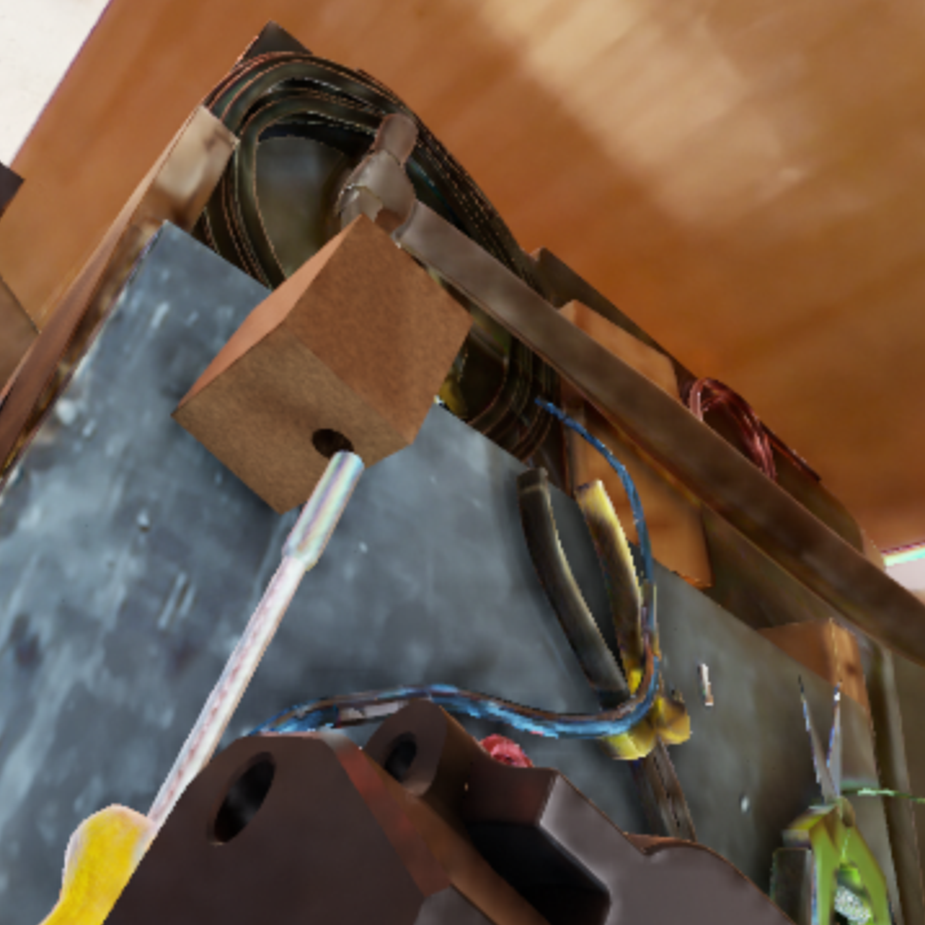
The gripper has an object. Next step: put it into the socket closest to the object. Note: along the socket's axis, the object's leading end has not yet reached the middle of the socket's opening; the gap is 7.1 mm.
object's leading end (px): [348, 461]
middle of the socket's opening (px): [332, 444]
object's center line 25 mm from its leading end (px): [308, 533]
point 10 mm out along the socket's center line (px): [317, 470]
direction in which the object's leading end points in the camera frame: [0.44, -0.58, 0.68]
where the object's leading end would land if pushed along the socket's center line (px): [359, 443]

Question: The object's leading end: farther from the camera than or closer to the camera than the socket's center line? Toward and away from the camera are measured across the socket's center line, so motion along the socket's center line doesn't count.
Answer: closer

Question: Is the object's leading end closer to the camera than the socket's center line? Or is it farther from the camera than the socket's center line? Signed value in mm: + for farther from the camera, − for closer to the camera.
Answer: -6.6
